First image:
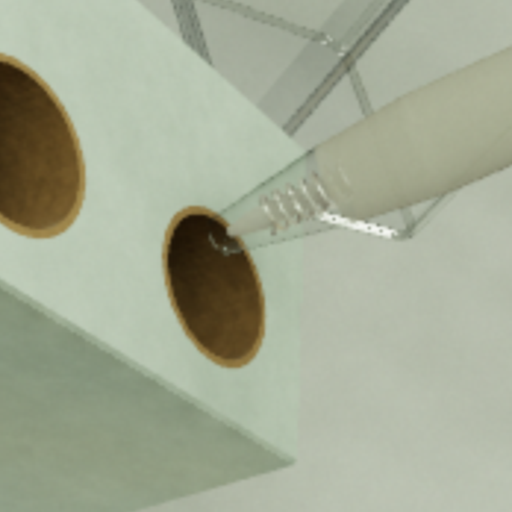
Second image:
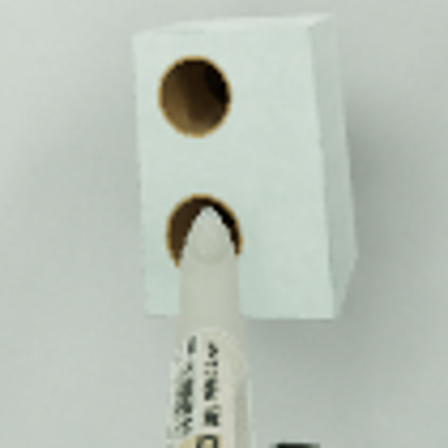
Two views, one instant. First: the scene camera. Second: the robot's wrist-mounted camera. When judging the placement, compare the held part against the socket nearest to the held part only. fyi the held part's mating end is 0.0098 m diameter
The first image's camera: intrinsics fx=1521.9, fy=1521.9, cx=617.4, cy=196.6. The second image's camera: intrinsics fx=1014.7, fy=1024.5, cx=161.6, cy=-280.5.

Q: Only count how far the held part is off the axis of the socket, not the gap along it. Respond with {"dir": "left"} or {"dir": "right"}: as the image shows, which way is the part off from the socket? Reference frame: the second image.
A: {"dir": "right"}

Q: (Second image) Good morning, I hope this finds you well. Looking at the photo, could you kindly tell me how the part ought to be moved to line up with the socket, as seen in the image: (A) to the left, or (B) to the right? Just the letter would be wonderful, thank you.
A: A

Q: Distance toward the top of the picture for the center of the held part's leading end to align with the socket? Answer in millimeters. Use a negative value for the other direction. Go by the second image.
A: -4.3

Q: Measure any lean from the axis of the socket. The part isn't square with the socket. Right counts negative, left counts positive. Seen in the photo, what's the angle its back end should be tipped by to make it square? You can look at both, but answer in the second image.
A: 13°

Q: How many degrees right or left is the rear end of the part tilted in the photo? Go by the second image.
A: 13° right.

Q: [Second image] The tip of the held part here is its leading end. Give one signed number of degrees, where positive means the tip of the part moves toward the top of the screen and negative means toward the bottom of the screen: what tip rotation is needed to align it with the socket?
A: -7
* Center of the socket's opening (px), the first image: [216, 286]
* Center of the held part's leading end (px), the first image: [215, 238]
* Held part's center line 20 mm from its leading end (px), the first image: [414, 149]
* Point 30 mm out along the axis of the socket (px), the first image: [502, 189]
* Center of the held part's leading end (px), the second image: [208, 217]
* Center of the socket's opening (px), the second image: [203, 237]
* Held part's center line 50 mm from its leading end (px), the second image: [210, 346]
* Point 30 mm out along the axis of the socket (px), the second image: [162, 283]
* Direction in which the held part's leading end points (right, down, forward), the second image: [0.04, 0.11, 0.99]
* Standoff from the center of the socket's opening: 2.8 mm
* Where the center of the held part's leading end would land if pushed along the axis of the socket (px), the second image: [212, 213]
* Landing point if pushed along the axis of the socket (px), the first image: [189, 247]

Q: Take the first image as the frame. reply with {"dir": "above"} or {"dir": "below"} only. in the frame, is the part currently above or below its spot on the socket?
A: {"dir": "above"}

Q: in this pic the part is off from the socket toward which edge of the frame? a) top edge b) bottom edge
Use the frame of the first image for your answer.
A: a
